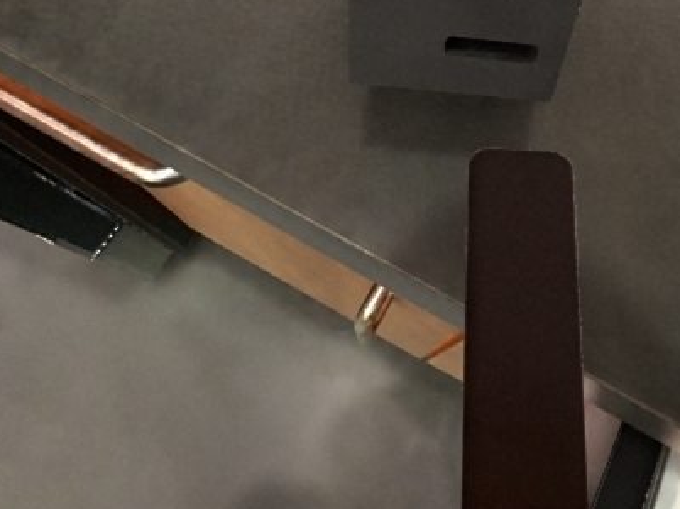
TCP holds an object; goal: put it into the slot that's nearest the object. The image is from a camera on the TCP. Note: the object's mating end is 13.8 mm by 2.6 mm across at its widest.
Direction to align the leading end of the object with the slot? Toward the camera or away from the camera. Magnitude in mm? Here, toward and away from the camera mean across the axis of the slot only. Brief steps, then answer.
Leading end at (520, 152), slot at (491, 50)
Gap along the axis ≈ 23.3 mm
Pushed straight in, it lands at (510, 44)
Its miss has a component of 4.0 px toward the camera
Scale that way ≈ 4.88 px/mm
Offset = 4.0 / 4.88 = 0.8 mm
=> away, 0.8 mm
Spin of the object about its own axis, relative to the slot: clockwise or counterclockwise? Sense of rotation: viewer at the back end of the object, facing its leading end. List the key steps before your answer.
Across its leading end, its midline runs from (472, 150) to (568, 155)
Matched to the slot, that would run from (473, 146) to (567, 158)
So it's rolled about 6° counterclockwise
=> counterclockwise
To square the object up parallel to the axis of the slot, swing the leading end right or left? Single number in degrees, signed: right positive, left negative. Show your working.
Leading end at (520, 152)
30 mm back along its center line: (523, 374)
If it were straight, that would be at (540, 376)
The difference has a component of 17.1 px left
At about 10.03 px/mm, that's 17.1 / 10.03 = 1.7 mm
Its back end leans asin(1.7 / 30) = 3° that way, so its leading end points right
=> -3
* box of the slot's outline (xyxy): [443, 35, 539, 64]
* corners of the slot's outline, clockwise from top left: (446, 35), (539, 45), (534, 64), (443, 54)
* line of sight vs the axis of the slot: 39°
